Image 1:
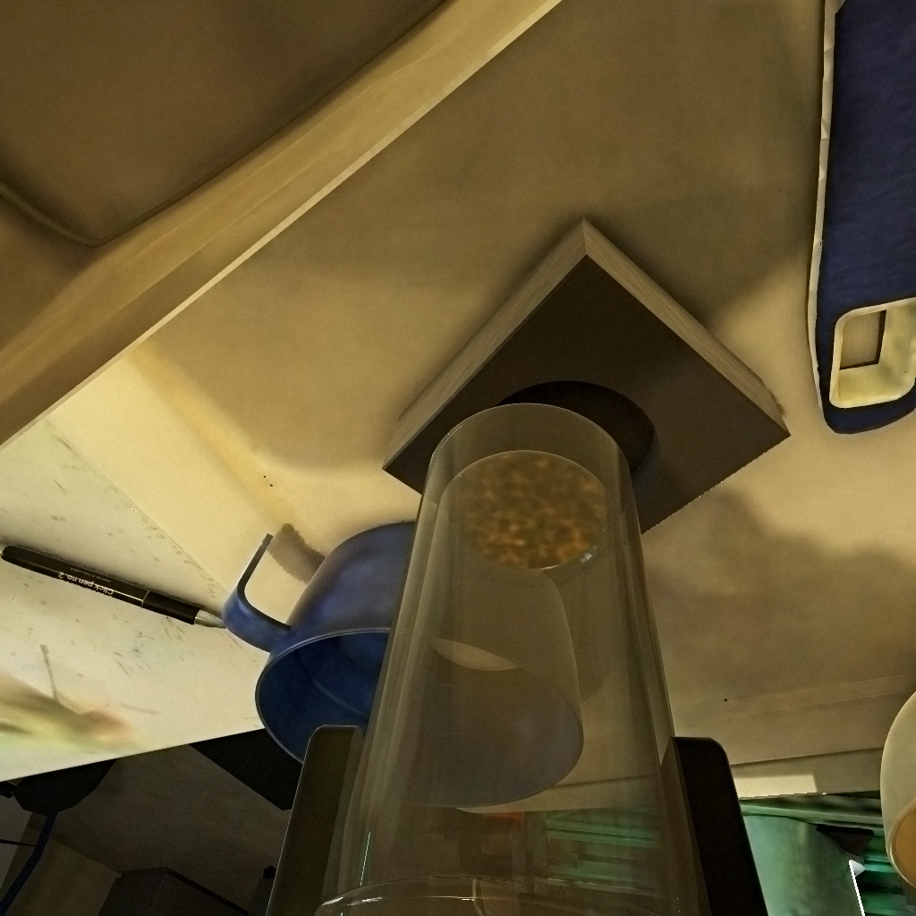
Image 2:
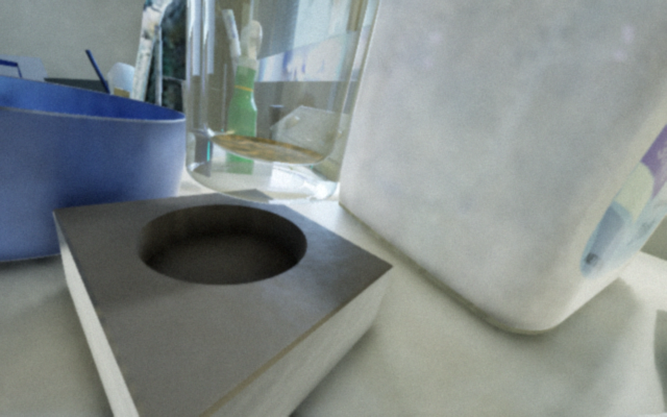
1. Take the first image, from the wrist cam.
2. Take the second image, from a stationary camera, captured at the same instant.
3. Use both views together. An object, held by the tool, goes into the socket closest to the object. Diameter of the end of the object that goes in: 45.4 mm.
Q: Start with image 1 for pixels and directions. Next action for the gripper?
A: Shift the object 9 mm right and 7 mm farther from the camera. Then slide it straight in.
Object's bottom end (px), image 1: (527, 482)
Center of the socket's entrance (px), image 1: (563, 461)
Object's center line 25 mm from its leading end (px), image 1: (524, 565)
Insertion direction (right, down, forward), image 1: [0.12, -0.61, 0.78]
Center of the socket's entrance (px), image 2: (232, 234)
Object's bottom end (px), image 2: (267, 179)
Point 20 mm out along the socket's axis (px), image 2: (237, 172)
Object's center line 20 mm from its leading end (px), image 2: (275, 115)
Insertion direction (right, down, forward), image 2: [-0.22, 0.91, 0.34]
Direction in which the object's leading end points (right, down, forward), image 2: [-0.22, 0.91, 0.35]
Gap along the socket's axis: 17 mm
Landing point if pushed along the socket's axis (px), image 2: (261, 226)
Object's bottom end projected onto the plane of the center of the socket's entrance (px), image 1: (529, 438)
